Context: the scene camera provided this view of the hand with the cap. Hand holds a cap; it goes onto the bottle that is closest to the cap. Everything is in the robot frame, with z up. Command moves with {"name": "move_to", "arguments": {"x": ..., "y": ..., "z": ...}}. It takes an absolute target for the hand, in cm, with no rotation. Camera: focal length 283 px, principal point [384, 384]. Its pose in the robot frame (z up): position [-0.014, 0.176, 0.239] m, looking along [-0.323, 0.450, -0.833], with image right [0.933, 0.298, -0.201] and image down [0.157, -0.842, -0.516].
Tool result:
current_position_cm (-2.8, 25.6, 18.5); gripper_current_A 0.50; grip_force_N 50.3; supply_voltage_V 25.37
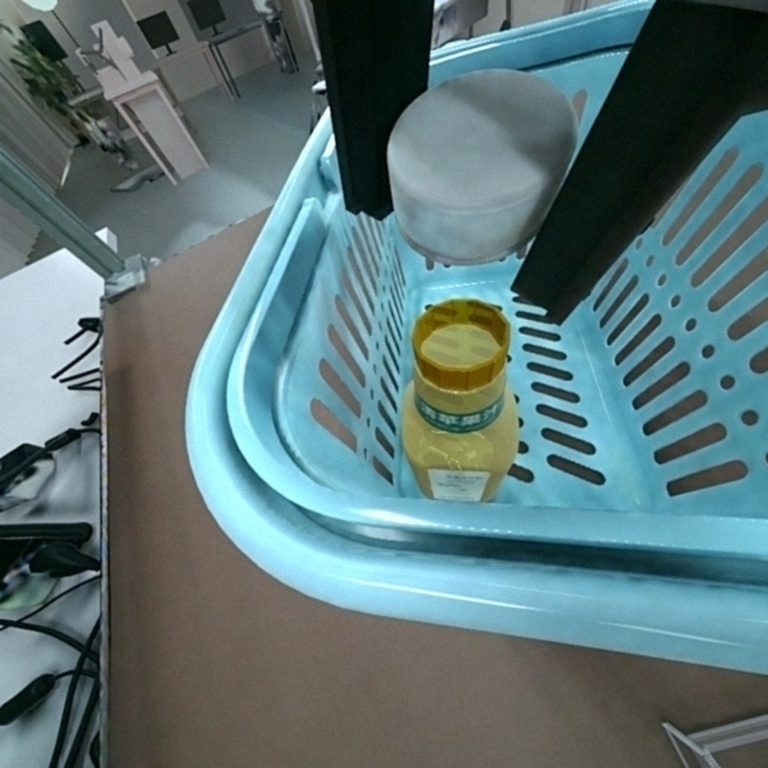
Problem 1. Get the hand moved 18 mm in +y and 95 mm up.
{"name": "move_to", "arguments": {"x": -2.8, "y": 27.4, "z": 28.0}}

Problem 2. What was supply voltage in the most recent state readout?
25.37 V
